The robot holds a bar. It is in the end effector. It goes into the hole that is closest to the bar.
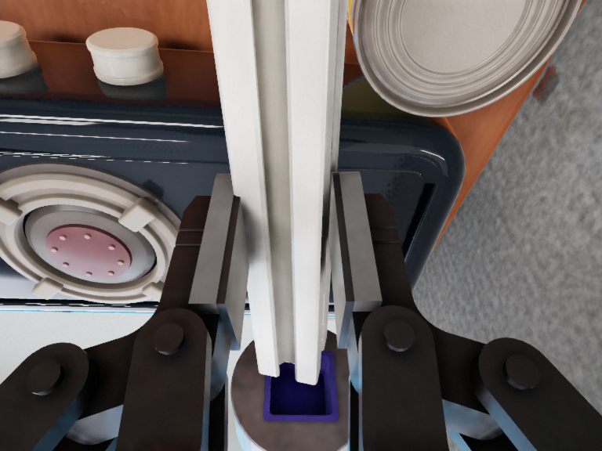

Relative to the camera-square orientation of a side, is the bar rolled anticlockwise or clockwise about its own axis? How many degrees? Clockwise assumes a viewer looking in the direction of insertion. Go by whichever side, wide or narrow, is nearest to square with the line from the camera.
clockwise, 15°

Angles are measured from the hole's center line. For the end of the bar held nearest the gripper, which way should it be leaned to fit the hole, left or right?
right

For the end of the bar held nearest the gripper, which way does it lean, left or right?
left

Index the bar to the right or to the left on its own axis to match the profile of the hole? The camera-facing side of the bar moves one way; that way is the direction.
right

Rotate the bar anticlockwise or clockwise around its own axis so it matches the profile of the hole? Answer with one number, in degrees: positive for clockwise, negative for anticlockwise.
-14

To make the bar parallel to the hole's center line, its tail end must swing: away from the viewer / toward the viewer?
toward

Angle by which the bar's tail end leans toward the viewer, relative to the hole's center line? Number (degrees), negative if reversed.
-5

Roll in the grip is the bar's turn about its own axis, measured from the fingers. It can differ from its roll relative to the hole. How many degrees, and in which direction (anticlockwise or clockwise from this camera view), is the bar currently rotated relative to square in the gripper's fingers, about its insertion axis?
13°, clockwise

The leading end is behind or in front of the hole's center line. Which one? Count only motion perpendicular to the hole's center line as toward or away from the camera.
behind

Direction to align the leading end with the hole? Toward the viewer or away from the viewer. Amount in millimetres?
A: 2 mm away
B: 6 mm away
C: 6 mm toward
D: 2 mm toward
C
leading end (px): (293, 352)
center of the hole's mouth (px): (300, 383)
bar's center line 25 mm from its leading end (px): (292, 309)
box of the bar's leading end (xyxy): [257, 324, 327, 385]
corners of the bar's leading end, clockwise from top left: (274, 324), (327, 334), (316, 385), (257, 373)
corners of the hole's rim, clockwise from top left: (271, 354), (328, 355), (332, 415), (269, 414)
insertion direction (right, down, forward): [-0.07, 0.71, 0.70]
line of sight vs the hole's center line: 23°
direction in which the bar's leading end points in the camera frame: [0.01, 0.77, 0.63]
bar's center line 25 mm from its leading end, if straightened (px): (298, 315)
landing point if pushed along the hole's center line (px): (292, 365)
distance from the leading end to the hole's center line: 8 mm
